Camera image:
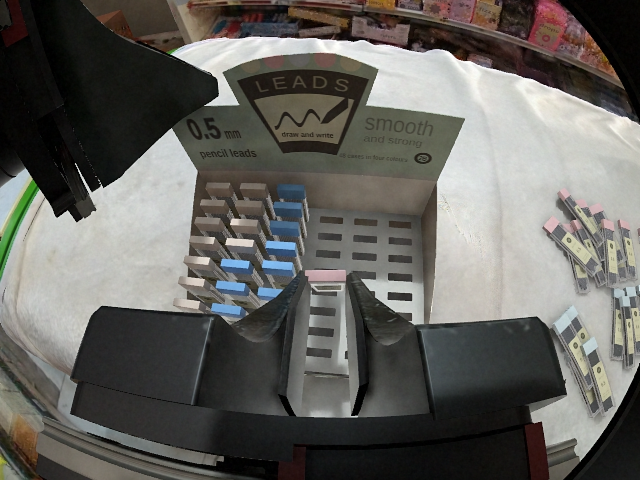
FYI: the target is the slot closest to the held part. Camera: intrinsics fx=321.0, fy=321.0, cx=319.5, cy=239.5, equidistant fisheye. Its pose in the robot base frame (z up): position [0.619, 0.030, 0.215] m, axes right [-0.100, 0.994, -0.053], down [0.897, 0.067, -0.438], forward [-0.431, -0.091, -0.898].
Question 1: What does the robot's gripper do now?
Tilt the held part's upper end 13° away from the camera, pivoting on its bottom. Twist it 5° clockwise, as seen from its upper end. Shift the held part 4.1 mm left. Then slide it straight in.

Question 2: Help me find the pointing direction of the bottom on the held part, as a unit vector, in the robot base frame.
[-0.23, -0.01, -0.97]

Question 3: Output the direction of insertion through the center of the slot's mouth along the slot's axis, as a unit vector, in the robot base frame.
[0.00, 0.00, -1.00]

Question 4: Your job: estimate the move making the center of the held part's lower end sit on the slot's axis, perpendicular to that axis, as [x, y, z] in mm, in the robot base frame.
[0.7, -4.1, 0.0]

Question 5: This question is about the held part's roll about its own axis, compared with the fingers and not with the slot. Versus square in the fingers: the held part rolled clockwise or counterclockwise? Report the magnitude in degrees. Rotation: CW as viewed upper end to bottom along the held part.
counterclockwise, 1°

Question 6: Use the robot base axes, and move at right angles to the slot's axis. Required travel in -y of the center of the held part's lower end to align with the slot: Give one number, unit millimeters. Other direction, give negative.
4.1
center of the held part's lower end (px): (330, 287)
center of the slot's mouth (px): (324, 291)
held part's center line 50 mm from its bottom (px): (327, 280)
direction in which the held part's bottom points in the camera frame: [0.06, 0.22, 0.97]
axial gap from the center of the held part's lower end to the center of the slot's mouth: 8.1 mm
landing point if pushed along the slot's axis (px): (330, 291)
